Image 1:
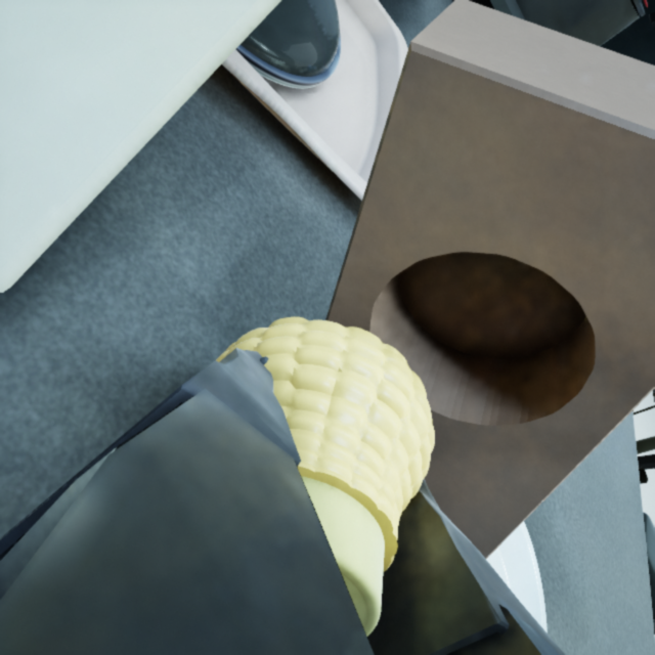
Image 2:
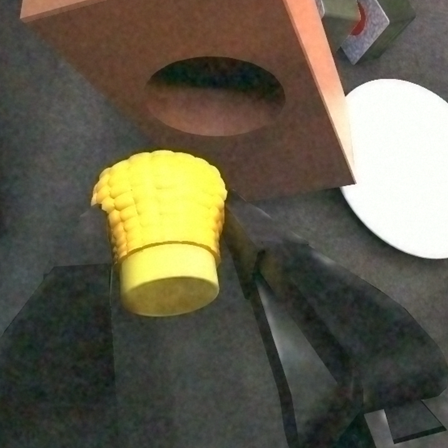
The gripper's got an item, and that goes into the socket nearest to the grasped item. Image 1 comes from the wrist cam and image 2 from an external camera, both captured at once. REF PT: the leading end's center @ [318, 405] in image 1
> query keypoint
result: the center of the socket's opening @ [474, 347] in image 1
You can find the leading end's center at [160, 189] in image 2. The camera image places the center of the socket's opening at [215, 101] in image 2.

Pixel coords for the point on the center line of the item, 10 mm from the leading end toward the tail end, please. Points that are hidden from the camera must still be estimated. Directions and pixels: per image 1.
[309, 447]
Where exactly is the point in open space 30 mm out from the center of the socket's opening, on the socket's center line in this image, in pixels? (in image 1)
[442, 472]
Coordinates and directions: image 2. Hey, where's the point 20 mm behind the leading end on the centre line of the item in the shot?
[166, 246]
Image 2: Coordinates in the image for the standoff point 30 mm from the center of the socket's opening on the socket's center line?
[216, 195]
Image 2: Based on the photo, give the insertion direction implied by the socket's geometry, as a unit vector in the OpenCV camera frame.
[-0.05, -0.94, 0.35]
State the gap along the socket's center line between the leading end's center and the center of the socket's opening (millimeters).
21.0
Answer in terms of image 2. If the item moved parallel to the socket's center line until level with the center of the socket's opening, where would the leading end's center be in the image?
[162, 129]
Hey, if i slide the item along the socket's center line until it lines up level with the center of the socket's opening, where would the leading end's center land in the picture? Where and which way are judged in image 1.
[355, 333]
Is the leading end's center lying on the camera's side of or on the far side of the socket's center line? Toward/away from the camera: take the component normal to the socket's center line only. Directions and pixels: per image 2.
Far side
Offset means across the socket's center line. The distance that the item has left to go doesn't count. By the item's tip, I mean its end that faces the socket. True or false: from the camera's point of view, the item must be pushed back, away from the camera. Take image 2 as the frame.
False
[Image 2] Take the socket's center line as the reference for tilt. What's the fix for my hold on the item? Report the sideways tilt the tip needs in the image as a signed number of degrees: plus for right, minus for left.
7°
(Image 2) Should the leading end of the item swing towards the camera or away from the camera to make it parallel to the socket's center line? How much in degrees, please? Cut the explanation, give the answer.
12° towards
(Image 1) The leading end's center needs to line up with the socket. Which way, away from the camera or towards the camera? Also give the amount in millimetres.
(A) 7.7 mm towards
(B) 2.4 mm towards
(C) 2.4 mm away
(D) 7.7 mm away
A
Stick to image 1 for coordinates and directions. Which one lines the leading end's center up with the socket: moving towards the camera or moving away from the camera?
Towards
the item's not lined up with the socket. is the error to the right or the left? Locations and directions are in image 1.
to the left
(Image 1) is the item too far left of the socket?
yes
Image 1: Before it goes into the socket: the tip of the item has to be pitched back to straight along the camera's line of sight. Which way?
Toward the lens
